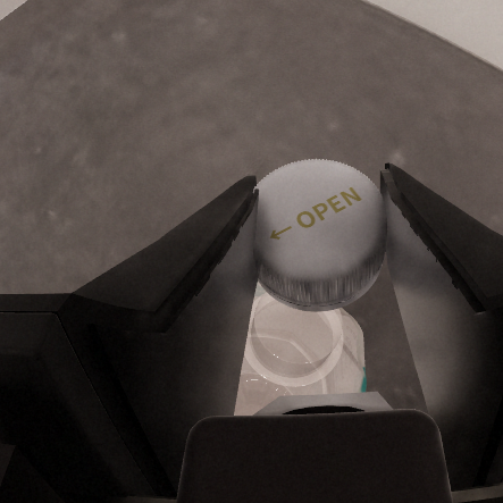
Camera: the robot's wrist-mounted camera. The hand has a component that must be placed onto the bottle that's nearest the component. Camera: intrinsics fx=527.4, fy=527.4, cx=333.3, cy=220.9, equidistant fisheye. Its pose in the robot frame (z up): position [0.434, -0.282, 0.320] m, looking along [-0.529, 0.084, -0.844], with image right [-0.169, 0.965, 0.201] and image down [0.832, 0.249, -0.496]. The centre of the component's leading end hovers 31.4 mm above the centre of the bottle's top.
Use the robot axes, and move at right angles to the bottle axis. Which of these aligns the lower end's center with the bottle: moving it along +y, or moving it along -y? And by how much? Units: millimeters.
+y, 1.5 mm
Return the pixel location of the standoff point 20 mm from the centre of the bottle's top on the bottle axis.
(311, 293)
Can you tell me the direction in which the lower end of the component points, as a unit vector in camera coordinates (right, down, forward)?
[0.02, 0.54, 0.84]
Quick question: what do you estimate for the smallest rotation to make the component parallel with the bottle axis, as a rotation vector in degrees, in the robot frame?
[-13, 0, 0]
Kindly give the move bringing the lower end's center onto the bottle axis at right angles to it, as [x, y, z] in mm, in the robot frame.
[5.4, 1.5, 0.0]
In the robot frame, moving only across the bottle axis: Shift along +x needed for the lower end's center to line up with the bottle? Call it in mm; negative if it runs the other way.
5.4
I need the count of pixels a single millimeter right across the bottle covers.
3.7
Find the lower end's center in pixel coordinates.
(317, 250)
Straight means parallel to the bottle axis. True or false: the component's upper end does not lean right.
true
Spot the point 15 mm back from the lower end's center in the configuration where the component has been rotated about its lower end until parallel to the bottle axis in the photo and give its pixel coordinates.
(330, 217)
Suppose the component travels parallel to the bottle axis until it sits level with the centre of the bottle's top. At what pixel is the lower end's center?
(297, 301)
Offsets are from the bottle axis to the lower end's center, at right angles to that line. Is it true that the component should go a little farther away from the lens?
No
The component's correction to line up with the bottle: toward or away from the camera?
Toward
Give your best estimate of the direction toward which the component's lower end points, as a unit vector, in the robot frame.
[0.00, 0.22, -0.98]
